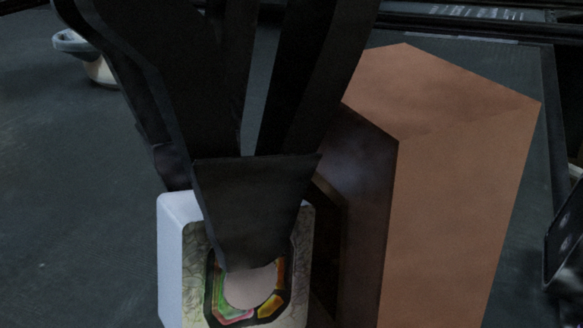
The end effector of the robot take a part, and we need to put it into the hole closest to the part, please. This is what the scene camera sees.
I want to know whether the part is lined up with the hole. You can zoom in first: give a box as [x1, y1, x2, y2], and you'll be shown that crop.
[130, 58, 400, 328]
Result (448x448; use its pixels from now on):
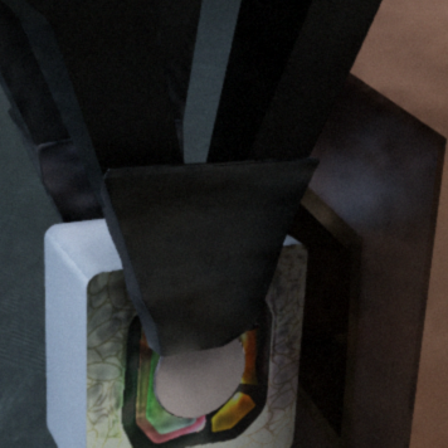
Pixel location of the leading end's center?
(268, 323)
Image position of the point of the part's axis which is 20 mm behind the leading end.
(164, 343)
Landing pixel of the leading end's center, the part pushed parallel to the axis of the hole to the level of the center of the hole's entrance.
(301, 312)
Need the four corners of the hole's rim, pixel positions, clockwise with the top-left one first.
(278, 181), (352, 254), (341, 439), (277, 354)
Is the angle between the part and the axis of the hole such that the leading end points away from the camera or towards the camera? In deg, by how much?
7.9 degrees away
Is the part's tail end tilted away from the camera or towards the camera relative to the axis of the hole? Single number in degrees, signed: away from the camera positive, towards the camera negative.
-7.9
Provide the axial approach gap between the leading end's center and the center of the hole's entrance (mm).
6.8
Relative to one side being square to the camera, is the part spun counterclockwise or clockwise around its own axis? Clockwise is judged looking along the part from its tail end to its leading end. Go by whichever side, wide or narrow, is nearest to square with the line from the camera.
clockwise
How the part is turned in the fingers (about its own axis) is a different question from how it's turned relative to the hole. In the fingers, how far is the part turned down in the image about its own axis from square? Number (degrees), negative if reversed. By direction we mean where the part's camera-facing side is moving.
+2.7
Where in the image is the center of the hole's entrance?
(310, 311)
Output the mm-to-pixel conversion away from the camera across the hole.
2.2
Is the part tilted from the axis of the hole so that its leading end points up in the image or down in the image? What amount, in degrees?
6.7 degrees down
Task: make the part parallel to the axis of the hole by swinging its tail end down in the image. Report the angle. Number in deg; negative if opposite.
+6.7
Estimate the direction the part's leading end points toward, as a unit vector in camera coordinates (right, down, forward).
[0.87, -0.09, 0.49]
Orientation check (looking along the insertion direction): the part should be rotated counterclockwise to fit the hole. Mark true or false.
False
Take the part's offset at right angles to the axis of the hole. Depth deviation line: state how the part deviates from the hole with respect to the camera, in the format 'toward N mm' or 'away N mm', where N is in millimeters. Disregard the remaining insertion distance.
away 3.8 mm
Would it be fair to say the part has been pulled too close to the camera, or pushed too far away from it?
pushed
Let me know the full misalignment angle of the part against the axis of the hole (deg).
10.4
